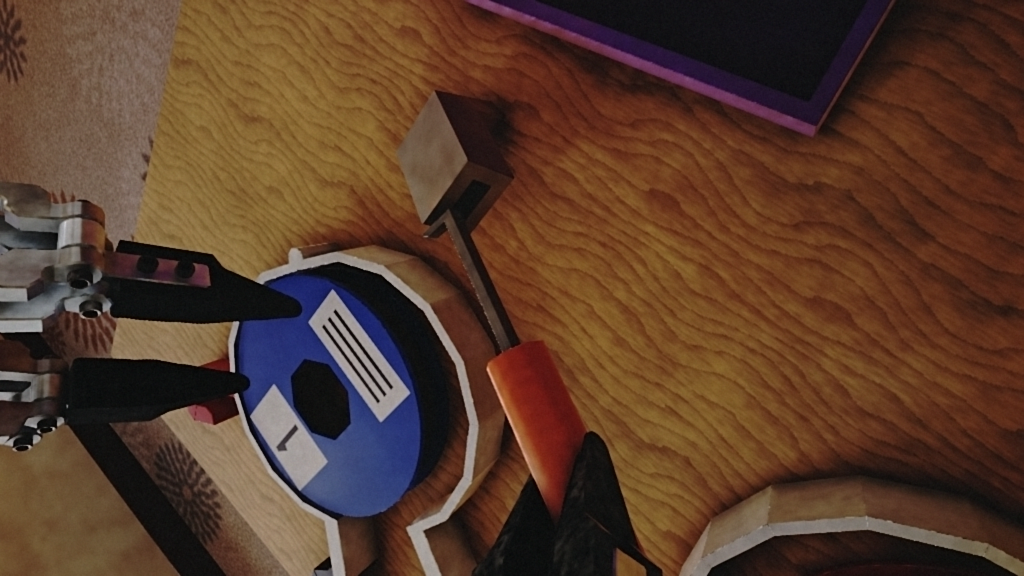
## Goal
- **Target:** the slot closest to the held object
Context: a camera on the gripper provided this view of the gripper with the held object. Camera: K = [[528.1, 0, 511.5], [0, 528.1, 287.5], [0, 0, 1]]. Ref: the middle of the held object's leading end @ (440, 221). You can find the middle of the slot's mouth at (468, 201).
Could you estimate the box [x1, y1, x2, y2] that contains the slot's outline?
[445, 179, 491, 222]

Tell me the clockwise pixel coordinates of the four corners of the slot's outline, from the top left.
(473, 179), (491, 186), (463, 222), (445, 217)

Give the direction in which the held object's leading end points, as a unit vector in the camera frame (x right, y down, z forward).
[-0.41, -0.85, 0.33]

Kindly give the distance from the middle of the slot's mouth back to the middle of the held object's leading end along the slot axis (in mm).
1.7 mm

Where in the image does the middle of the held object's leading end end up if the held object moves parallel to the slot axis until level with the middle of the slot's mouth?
(438, 218)

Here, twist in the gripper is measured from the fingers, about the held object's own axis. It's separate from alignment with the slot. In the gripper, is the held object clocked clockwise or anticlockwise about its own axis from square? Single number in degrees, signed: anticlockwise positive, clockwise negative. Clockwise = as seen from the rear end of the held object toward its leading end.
-4

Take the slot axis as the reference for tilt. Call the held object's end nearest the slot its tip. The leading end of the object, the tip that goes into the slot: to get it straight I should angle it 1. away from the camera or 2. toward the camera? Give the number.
1

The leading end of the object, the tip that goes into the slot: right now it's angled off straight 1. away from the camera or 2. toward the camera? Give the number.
2

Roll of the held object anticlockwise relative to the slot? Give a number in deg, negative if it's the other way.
-6

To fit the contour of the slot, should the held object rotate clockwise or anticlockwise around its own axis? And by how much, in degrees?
anticlockwise, 6°

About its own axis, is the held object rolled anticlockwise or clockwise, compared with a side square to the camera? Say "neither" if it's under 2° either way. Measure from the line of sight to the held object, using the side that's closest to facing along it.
anticlockwise

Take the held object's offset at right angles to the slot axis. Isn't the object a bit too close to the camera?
No

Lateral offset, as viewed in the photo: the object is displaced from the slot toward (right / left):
Left

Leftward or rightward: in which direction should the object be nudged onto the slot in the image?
Rightward

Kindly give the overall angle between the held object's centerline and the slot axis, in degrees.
15°
